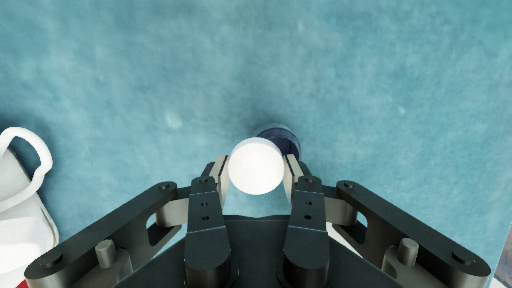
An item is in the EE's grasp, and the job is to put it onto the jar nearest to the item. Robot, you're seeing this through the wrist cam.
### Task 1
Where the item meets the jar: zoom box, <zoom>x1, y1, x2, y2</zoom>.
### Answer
<zoom>150, 70, 310, 230</zoom>
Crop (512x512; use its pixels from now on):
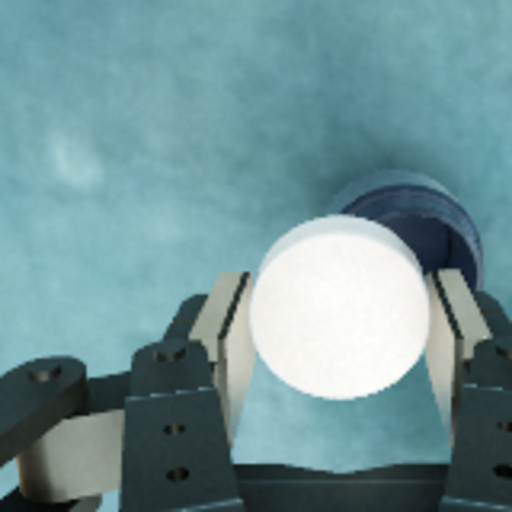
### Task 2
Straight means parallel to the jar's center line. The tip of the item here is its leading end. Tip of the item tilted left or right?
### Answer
Right
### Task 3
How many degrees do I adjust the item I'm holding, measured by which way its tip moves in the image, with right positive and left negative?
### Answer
-4°
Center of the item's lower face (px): (340, 297)
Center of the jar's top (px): (409, 280)
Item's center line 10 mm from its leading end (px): (340, 315)
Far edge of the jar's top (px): (430, 345)
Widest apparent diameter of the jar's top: 153 px
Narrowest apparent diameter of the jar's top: 139 px
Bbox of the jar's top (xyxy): [334, 207, 484, 348]
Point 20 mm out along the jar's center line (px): (425, 314)
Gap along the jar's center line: 2.2 mm
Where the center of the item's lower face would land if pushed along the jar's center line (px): (339, 294)
